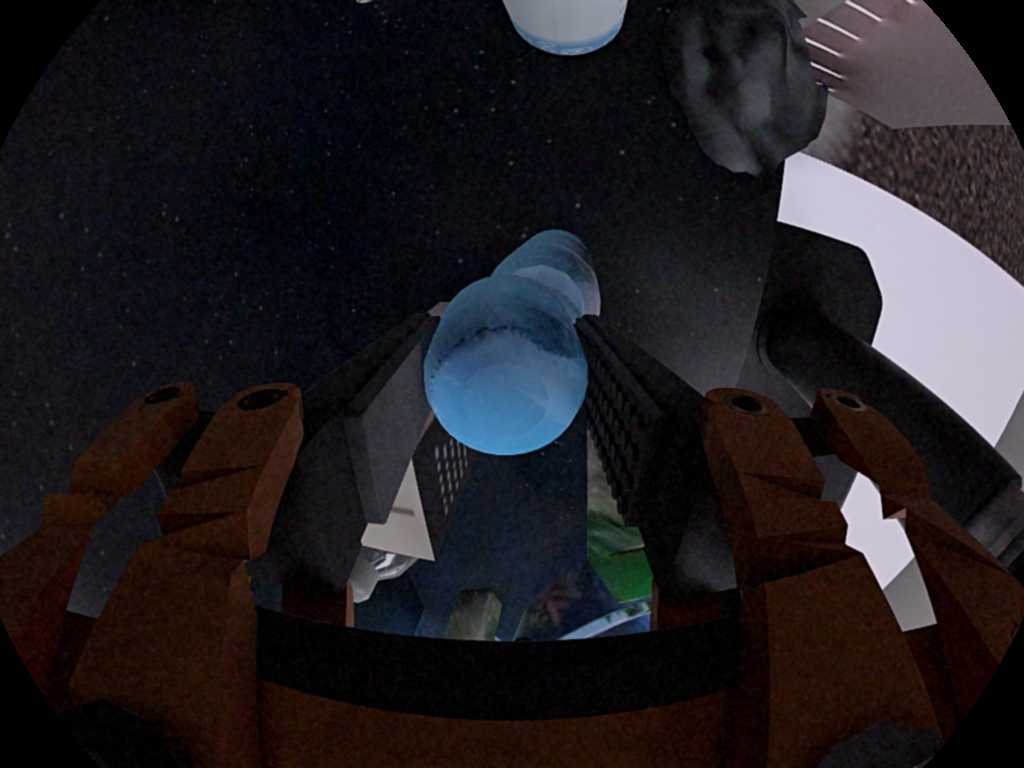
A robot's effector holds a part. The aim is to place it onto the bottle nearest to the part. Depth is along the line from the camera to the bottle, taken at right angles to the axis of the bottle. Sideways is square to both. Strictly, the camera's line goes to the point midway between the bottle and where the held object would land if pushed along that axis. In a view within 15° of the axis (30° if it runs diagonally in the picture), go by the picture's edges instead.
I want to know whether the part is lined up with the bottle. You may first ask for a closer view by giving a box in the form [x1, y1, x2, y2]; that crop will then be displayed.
[400, 260, 640, 500]
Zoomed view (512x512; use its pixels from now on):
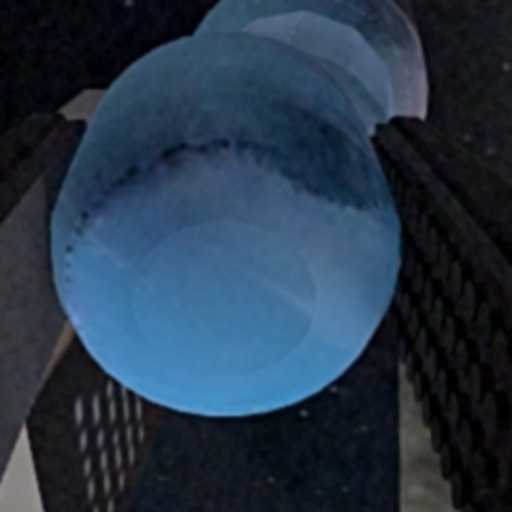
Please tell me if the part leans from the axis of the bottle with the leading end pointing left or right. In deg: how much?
Left, 10°
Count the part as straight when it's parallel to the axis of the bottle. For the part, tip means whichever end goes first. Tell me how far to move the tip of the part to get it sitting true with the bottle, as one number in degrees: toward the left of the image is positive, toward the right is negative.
-10°
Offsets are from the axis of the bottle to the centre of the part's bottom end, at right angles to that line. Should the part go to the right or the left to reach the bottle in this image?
The right
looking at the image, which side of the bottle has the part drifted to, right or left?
left
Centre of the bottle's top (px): [279, 161]
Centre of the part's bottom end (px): [226, 172]
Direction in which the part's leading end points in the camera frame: [-0.01, -0.49, 0.87]
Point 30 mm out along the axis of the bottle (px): [244, 257]
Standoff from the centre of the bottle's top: 6 mm
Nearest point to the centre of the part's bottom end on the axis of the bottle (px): [273, 176]
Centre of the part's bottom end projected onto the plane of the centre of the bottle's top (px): [234, 158]
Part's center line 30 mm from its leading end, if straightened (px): [174, 276]
